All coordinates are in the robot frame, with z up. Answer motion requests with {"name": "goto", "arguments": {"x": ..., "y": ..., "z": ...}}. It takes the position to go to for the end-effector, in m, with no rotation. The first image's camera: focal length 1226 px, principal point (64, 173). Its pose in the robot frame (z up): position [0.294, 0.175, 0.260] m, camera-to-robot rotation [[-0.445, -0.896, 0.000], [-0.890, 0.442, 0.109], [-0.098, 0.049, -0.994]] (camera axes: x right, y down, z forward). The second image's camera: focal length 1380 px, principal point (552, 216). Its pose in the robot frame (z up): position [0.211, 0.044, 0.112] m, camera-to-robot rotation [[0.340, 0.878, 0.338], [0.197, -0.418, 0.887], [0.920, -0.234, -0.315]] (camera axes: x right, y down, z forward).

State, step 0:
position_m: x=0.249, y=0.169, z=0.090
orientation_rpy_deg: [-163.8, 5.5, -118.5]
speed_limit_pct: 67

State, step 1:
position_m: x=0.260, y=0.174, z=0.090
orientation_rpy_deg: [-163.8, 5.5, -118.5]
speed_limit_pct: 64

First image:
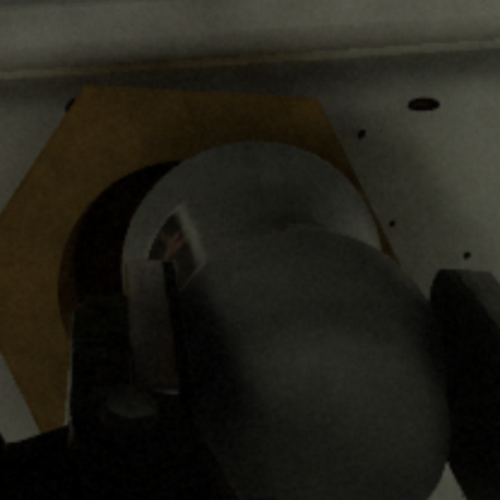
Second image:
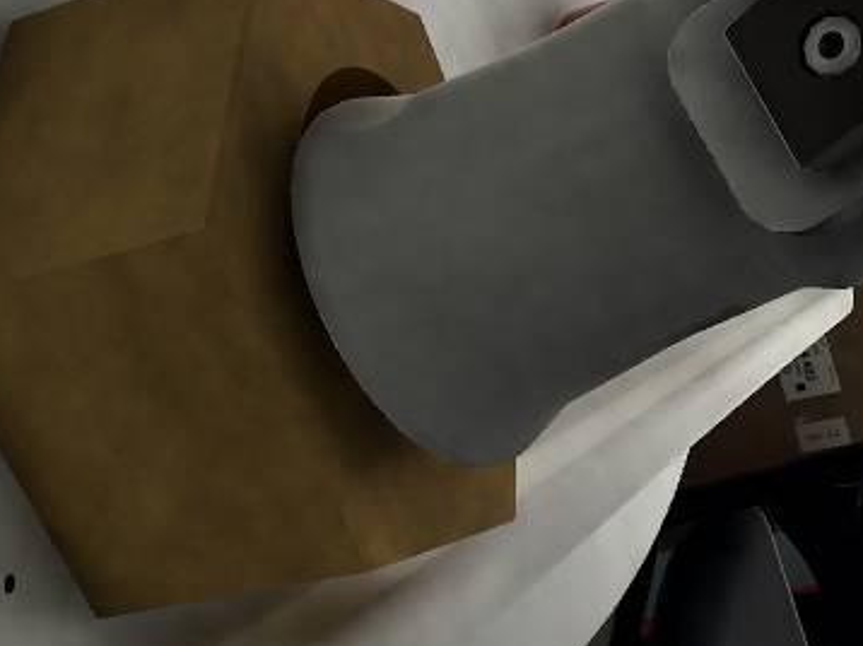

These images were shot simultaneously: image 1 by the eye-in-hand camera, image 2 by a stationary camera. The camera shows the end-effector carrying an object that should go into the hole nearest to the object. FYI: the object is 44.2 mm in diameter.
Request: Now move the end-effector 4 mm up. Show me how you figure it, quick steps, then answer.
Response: Now at x=0.260, y=0.174, z=0.090
Move by x=0.000, y=0.000, z=0.004
x: 0.260 + 0.000 = 0.260
y: 0.174 + 0.000 = 0.174
z: 0.090 + 0.004 = 0.094
Answer: {"name": "goto", "arguments": {"x": 0.260, "y": 0.174, "z": 0.094}}

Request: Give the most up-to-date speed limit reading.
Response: 64%
